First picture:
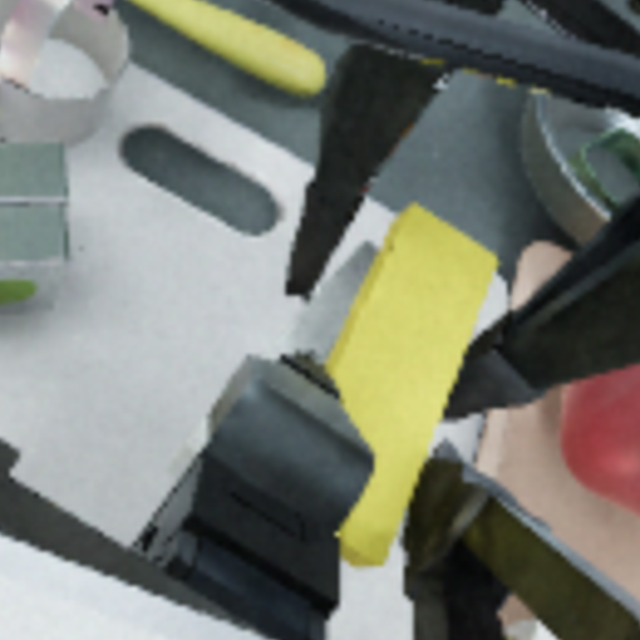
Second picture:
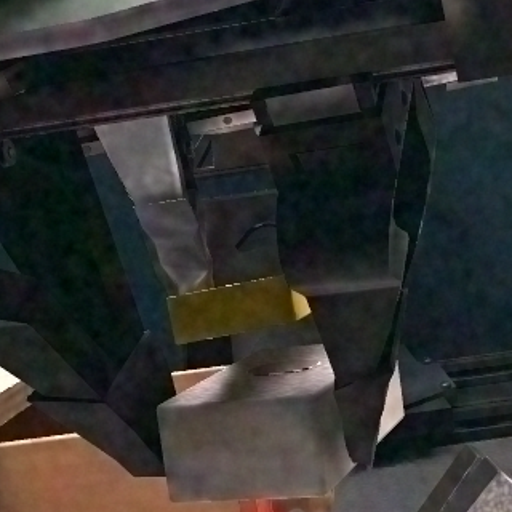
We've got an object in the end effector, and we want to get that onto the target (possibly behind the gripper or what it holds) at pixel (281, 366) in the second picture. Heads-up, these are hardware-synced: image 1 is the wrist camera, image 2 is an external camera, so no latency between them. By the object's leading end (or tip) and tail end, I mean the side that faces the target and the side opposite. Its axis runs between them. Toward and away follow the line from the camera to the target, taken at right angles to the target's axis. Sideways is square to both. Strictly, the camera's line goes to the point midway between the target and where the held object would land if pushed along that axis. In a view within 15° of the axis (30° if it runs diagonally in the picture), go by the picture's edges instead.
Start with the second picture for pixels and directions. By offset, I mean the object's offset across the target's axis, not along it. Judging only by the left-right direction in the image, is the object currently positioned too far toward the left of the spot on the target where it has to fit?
Yes

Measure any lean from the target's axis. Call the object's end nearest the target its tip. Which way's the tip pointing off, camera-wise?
Toward the camera.

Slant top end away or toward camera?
toward

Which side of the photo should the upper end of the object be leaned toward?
The right.

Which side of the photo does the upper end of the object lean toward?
The left.
